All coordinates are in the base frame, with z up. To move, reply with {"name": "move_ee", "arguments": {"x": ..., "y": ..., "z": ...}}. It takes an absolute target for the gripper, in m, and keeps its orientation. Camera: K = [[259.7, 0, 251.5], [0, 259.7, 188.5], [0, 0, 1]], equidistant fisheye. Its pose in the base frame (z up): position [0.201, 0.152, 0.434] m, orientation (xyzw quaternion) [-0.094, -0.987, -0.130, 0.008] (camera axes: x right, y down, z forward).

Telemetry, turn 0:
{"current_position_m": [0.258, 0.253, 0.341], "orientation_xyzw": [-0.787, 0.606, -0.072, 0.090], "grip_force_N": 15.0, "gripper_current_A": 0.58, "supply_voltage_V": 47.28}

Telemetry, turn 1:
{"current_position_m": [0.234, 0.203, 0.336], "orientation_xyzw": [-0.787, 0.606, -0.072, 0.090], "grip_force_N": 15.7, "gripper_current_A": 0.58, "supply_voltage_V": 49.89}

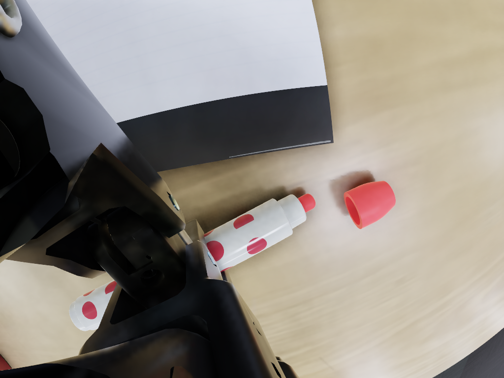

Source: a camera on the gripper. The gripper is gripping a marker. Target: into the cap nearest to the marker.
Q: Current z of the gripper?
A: 0.336 m

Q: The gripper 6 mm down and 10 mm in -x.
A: {"name": "move_ee", "arguments": {"x": 0.224, "y": 0.203, "z": 0.330}}
